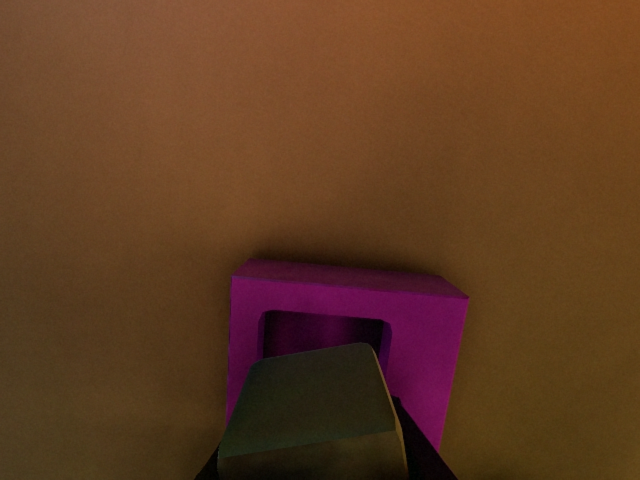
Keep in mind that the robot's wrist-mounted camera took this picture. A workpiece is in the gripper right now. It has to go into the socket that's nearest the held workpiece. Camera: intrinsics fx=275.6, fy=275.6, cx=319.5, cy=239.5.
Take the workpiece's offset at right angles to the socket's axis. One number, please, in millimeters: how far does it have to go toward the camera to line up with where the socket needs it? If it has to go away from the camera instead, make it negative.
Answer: +7 mm
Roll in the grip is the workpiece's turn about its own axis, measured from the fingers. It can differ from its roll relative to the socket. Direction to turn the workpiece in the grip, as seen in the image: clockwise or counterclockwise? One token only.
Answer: clockwise
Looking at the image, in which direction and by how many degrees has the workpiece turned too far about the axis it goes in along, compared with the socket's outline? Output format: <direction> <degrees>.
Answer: counterclockwise 16
